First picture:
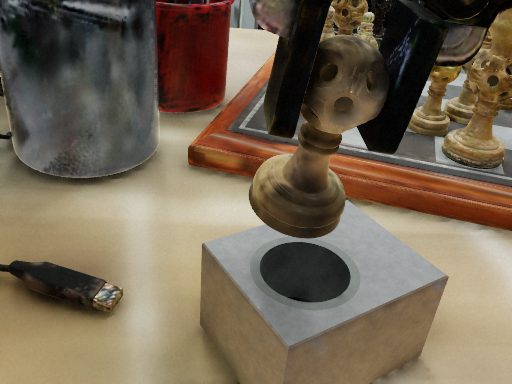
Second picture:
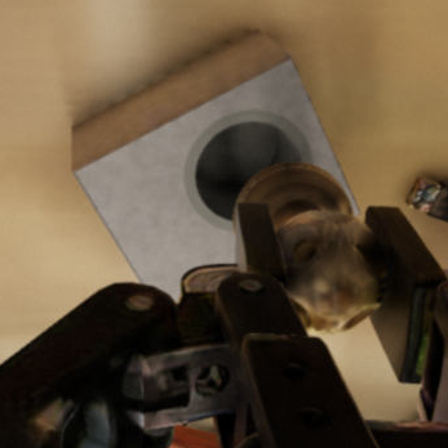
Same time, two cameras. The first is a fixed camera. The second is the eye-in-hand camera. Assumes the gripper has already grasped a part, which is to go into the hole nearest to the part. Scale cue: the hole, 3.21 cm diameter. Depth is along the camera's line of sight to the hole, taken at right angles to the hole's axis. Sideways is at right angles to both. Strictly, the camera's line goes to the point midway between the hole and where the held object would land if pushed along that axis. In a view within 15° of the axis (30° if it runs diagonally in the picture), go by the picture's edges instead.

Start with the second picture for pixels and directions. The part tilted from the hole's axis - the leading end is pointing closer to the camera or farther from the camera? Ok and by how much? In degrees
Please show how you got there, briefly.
If it were straight, the part would be seen about 30° from end-on
It's seen about 17° from end-on
Its back end leans 30 - 17 = 13° closer to the camera, so its leading end points farther from the camera
So: 13° farther
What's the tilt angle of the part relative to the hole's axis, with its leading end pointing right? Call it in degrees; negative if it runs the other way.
+1
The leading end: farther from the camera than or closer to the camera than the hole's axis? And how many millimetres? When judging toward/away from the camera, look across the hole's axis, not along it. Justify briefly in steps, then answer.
The second picture: leading end at (291, 219), hole at (248, 173)
The first picture: leading end at (294, 203), hole at (305, 269)
Let g be the gap along the axis, d the offset away from the second picture's camera, and s the offset to the right in the second picture
s ≈ 3.4 mm
In the second picture it looks 16.4 mm out along the axis: 0.43 g + 0.9 d - 0.02 s = 16.4
In the first picture it looks 20.7 mm out along the axis: 0.77 g + 0.43 d - 0.47 s = 20.7
Solving: g = 25.6 mm, d = 6.1 mm
So: 6.1 mm farther
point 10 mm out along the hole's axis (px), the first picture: (308, 247)
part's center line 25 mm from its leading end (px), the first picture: (317, 144)
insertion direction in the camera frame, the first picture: [-0.08, 0.85, 0.52]
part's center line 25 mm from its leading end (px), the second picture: (307, 245)
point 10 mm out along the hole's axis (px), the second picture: (256, 186)
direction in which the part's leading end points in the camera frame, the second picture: [0.04, -0.21, 0.98]
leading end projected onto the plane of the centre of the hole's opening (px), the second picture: (268, 183)
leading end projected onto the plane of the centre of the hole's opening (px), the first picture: (286, 263)
